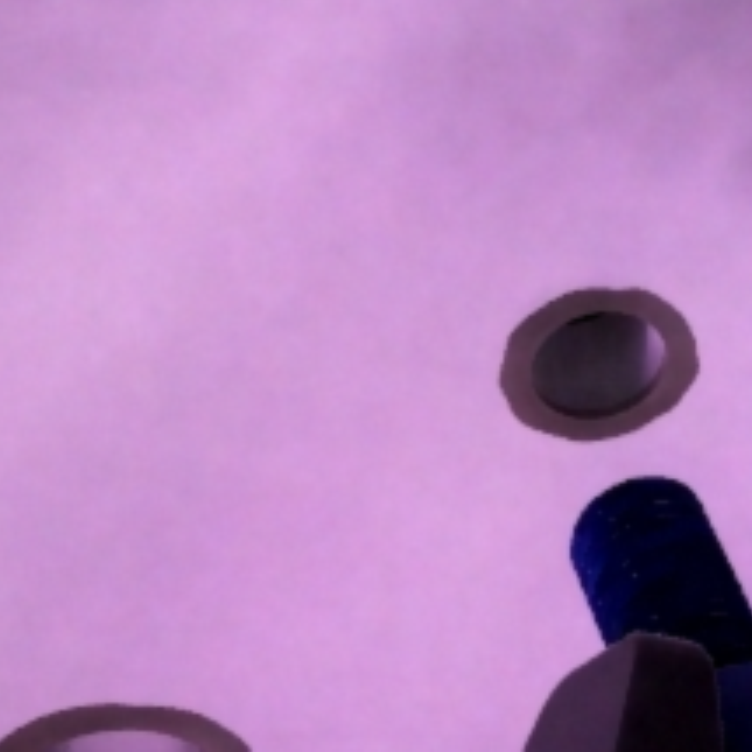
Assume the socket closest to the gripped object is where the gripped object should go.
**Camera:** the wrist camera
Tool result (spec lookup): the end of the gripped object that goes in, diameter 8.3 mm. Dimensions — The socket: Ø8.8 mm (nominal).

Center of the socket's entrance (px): (598, 366)
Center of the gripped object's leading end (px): (635, 529)
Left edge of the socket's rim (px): (532, 385)
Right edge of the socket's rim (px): (665, 347)
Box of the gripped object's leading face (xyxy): [566, 469, 704, 588]
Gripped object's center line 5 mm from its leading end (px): (656, 581)
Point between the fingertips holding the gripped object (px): (738, 685)
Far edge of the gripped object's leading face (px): (651, 584)
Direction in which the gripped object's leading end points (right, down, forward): [-0.25, -0.44, 0.86]
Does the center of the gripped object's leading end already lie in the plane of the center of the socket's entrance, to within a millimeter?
No
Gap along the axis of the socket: 1.9 cm
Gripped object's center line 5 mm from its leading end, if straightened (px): (652, 590)
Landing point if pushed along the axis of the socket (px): (578, 323)
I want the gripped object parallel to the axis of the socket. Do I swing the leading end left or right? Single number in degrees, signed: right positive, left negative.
4
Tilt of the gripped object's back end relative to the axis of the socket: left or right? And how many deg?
4° right
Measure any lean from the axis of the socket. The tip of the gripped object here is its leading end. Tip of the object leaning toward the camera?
No
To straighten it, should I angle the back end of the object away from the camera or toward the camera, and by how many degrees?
Away from the camera, 7 degrees
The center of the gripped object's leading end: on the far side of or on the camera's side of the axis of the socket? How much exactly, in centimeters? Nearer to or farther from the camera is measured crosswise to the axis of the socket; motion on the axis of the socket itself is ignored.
0.4 cm to the camera's side
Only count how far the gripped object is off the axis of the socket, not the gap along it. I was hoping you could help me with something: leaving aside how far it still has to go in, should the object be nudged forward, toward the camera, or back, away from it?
back
